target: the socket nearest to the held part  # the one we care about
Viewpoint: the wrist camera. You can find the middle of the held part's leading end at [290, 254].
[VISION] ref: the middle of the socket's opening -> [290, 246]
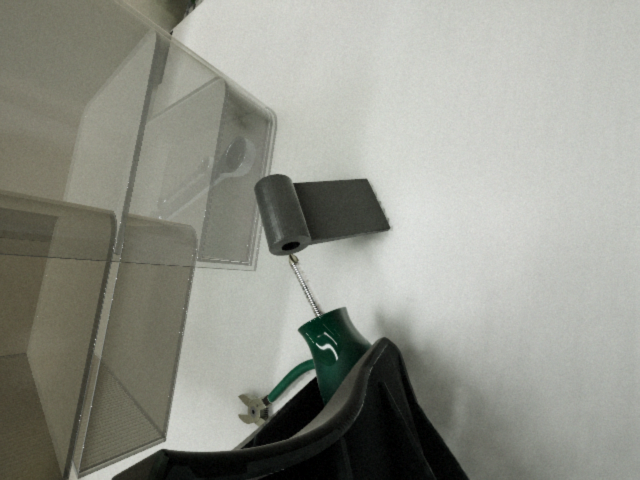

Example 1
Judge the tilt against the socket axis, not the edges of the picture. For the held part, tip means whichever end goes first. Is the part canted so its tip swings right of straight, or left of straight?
Left
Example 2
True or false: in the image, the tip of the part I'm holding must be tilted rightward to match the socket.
True
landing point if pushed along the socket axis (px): [289, 251]
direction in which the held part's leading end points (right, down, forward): [-0.45, -0.82, 0.34]
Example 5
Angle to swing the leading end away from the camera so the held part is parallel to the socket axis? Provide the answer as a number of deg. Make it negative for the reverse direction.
2
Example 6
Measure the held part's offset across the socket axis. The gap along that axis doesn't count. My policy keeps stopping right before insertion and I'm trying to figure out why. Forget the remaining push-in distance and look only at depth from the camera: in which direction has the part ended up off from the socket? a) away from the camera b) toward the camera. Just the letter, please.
a
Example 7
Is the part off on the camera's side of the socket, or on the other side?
the other side
